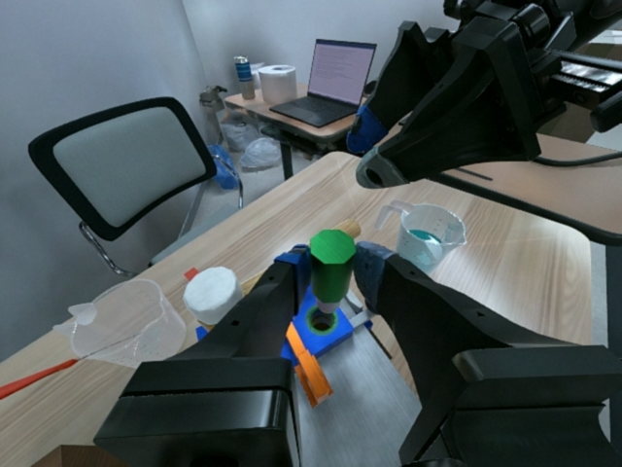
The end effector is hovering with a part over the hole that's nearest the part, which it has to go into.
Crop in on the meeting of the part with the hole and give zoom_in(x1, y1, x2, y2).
zoom_in(270, 260, 420, 410)
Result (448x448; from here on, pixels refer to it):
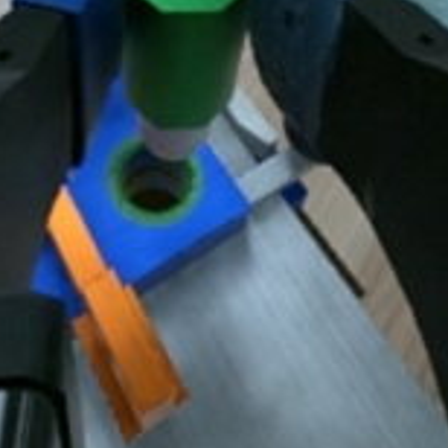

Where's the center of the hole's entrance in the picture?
(154, 176)

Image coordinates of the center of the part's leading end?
(173, 131)

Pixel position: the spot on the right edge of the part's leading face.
(205, 132)

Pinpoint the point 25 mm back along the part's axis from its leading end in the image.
(177, 76)

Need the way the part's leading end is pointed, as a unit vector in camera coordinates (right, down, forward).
[0.02, 0.68, 0.73]

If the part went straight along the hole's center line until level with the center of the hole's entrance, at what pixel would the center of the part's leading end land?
(170, 188)

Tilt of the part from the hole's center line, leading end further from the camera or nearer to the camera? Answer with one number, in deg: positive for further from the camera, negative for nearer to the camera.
1.0

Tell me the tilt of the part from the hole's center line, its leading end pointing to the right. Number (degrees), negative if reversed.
-0.8

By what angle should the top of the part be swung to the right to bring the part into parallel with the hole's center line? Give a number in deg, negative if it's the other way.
-0.8

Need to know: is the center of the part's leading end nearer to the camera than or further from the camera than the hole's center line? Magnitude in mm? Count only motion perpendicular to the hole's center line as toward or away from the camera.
3 mm nearer

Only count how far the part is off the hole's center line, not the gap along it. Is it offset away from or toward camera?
Toward
